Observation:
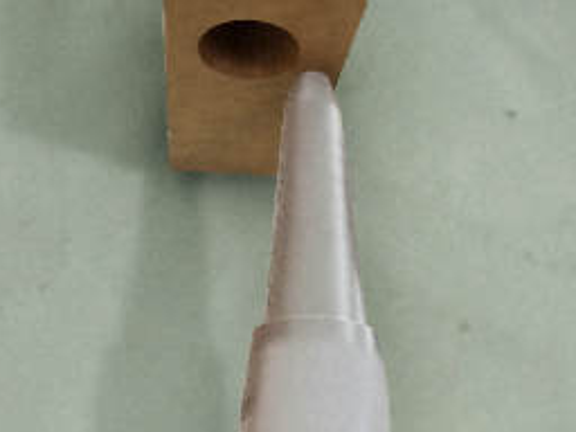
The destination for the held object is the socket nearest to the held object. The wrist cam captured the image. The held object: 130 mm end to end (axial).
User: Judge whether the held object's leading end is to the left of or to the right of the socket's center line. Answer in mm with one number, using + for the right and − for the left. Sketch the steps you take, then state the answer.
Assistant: Leading end at (311,82), socket at (249,51)
Gap along the axis ≈ 1.5 mm
Pushed straight in, it lands at (311,71)
Its miss has a component of 61.1 px to the right
Scale that way ≈ 7.45 px/mm
Offset = 61.1 / 7.45 = 8.2 mm
=> 8.2
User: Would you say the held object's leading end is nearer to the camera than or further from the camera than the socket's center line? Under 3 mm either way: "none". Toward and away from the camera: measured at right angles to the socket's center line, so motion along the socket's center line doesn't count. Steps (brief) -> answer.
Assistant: Leading end at (311,82), socket at (249,51)
Gap along the axis ≈ 1.5 mm
Pushed straight in, it lands at (311,71)
Its miss has a component of 20.1 px further from the camera
Scale that way ≈ 4.43 px/mm
Offset = 20.1 / 4.43 = 4.5 mm
=> Further
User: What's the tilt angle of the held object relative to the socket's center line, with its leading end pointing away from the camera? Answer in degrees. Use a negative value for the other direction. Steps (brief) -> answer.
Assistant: If it were straight, the held object would be seen about 62° from end-on
It's seen about 56° from end-on
Its rear end leans 62 - 56 = 6° nearer to the camera, so its leading end points further from the camera
=> 6
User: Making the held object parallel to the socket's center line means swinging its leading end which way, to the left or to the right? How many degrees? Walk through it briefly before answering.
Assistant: Leading end at (311,82)
30 mm back along its center line: (312,298)
If it were straight, that would be at (318,305)
The difference has a component of 6.2 px to the left
At about 7.17 px/mm, that's 6.2 / 7.17 = 0.9 mm
Its rear end leans asin(0.9 / 30) = 2° that way, so its leading end points to the right
=> 2° left
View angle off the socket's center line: 60°
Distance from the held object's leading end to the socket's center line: 9.4 mm
